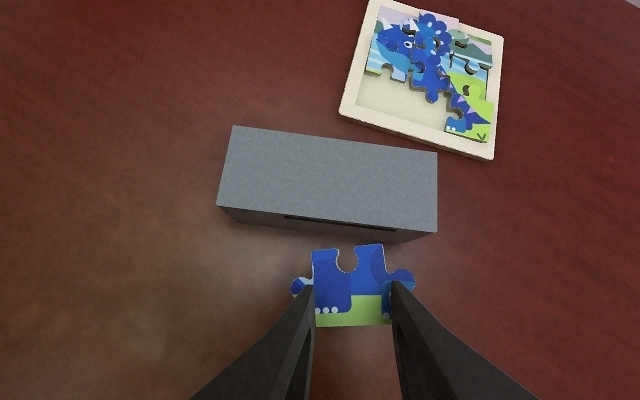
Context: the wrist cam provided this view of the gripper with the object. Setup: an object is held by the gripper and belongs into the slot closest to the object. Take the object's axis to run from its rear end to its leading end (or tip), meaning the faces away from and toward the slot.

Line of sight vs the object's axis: 83 degrees
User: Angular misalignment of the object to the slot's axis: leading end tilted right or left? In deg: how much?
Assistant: 10 degrees left
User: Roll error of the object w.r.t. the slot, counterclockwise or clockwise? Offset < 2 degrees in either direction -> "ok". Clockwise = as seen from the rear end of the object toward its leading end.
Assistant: Counterclockwise
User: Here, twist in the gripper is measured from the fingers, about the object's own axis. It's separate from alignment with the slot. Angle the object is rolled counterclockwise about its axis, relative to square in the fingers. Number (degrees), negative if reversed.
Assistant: 12
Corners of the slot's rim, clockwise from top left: x=283, y=215, x=398, y=229, x=394, y=231, x=284, y=218
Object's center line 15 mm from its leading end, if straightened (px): x=342, y=285
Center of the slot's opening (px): x=340, y=223
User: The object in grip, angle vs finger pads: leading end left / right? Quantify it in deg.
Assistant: 5 degrees left
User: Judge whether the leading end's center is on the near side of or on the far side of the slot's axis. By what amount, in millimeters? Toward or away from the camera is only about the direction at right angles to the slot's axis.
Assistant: Hard to tell from this view: somewhere between 19 mm to the near side and 9 mm to the near side. I'd look again from closer, or from another side.
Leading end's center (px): x=346, y=247
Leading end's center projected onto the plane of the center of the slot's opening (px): x=348, y=218
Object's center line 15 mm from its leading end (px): x=349, y=285
